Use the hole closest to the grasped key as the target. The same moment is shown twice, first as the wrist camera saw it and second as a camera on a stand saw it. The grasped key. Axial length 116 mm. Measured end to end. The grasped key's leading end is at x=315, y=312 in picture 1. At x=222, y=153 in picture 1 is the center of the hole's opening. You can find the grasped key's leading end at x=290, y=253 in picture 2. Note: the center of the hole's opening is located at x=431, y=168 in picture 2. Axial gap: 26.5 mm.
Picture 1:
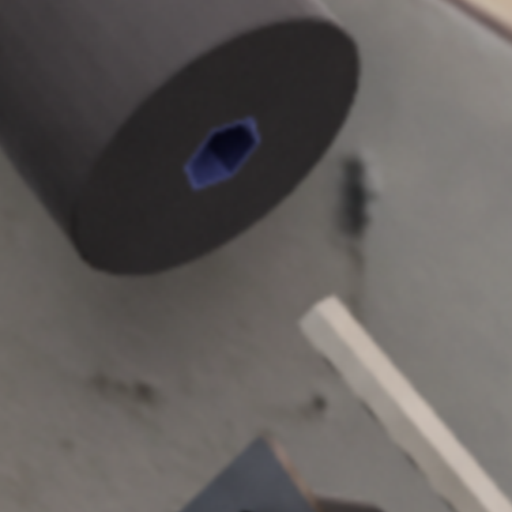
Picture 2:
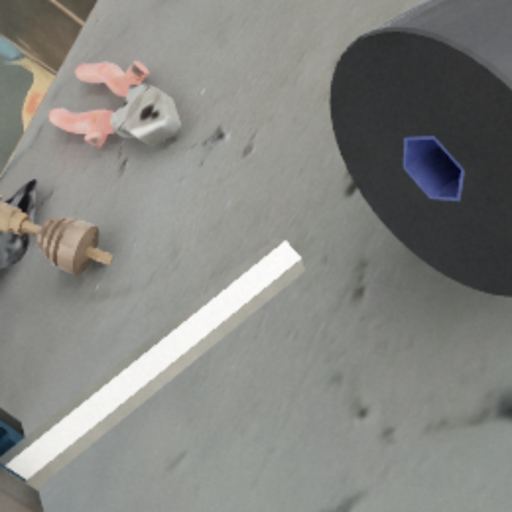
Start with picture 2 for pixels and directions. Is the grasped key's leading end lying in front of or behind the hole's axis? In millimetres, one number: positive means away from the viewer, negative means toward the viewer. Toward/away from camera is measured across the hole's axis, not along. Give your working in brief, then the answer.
Picture 2: leading end at x=290, y=253, hole at x=431, y=168
Picture 1: leading end at x=315, y=312, hole at x=222, y=153
Let g be the gap along the axis, d the offset away from picture 2's camera, and s the offset downward in picture 2
s ≈ -0.7 mm
In picture 2 it looks 25.1 mm out along the axis: 0.83 g + 0.56 d = 25.1
In picture 1 it looks -4.3 mm across the axis (right is positive): -0.7 d + 0.72 s = -4.3
Solving: g = 26.6 mm, d = 5.4 mm
Answer: +5.4
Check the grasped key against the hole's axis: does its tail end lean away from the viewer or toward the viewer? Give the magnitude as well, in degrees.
6° away
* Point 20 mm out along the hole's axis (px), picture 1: x=305, y=250
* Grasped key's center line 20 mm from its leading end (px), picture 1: x=409, y=421
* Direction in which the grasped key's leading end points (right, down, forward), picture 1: [-0.65, -0.76, 0.06]
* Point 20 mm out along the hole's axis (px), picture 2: x=336, y=229
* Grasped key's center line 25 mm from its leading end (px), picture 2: x=173, y=350
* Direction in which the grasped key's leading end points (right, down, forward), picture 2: [0.78, -0.61, 0.12]
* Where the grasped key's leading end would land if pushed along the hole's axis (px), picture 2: x=413, y=175
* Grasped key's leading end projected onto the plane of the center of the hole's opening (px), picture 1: x=207, y=182
